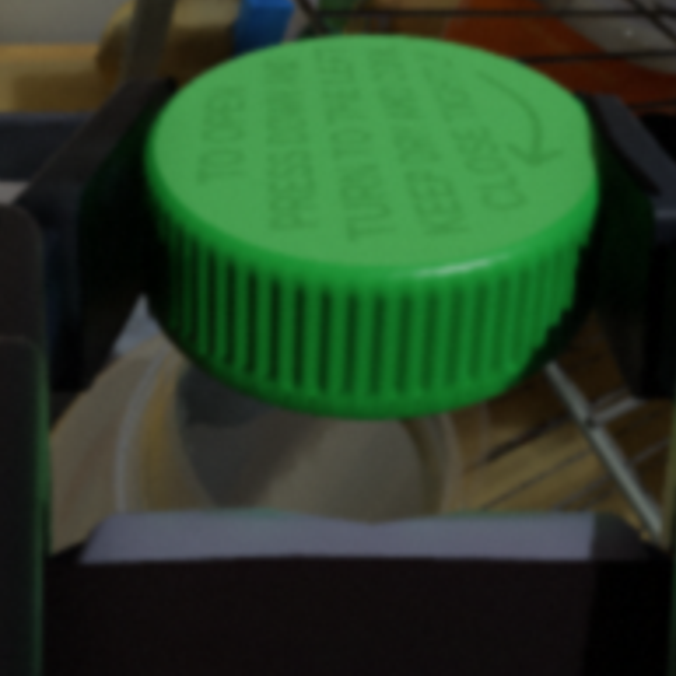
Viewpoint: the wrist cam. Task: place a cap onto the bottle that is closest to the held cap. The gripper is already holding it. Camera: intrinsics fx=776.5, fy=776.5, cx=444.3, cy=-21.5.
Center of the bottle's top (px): [337, 385]
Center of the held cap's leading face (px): [377, 231]
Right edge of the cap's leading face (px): [600, 282]
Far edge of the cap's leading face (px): [439, 127]
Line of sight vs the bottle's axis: 36.9°
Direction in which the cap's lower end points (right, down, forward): [-0.07, 0.94, 0.33]
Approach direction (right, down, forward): [-0.38, 0.82, 0.43]
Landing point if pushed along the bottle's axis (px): [311, 363]

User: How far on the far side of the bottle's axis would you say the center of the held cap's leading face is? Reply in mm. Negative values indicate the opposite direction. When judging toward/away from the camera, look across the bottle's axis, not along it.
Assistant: +0.8

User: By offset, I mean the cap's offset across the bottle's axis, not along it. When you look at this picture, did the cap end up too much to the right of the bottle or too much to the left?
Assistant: left

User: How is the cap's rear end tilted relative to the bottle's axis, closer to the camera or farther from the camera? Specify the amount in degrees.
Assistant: 2.8° farther

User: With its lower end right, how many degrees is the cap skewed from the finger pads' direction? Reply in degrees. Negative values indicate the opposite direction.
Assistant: -0.2

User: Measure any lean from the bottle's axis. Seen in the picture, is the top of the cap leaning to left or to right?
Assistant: left

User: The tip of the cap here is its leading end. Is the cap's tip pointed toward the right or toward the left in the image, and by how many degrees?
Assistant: Toward the right, 20.1°
